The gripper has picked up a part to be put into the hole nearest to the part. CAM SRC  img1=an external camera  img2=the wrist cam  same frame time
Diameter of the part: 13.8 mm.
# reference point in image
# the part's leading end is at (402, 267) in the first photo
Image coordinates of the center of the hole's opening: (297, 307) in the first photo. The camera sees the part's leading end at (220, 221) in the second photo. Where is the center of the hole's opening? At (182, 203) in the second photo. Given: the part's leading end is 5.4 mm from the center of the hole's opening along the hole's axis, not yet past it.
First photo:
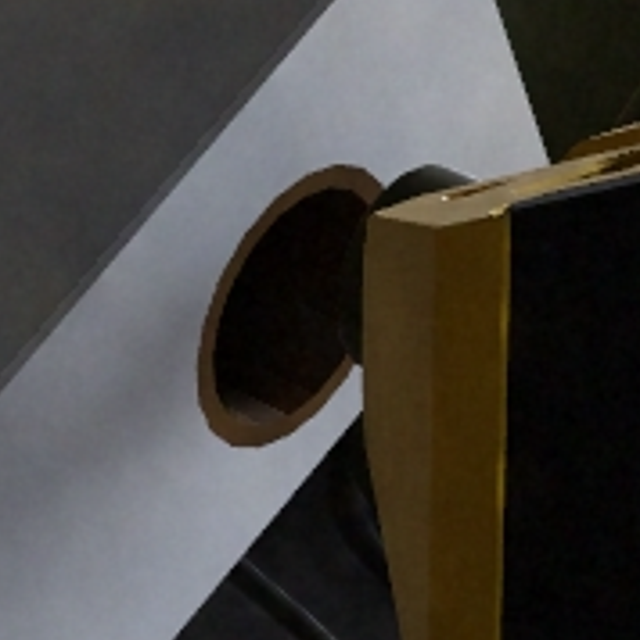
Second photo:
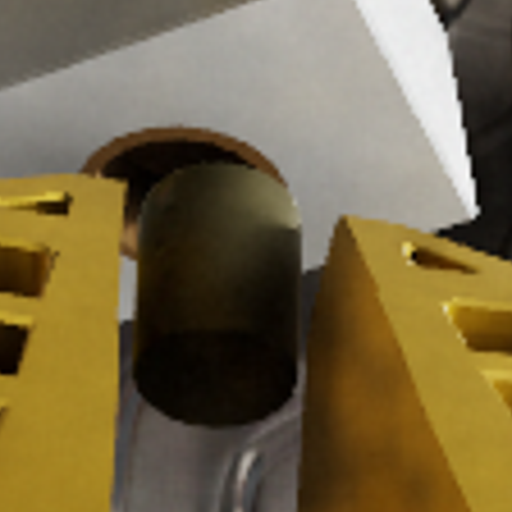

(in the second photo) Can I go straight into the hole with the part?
Not yet. Tilt the part's tail end 5 degrees away from the camera, pivoting on its leading end. Move the part 3.4 mm left and 3.9 mm away from the camera. Then guide it straight in.
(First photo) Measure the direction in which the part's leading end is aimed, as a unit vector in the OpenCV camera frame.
[-0.75, -0.34, 0.56]
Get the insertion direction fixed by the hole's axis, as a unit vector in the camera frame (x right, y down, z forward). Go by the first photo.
[-0.75, -0.42, 0.51]
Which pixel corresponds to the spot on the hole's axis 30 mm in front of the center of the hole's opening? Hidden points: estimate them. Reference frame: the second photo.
(165, 491)
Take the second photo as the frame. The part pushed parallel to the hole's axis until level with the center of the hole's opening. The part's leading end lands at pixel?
(221, 175)
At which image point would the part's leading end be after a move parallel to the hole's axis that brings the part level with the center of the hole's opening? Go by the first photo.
(336, 236)
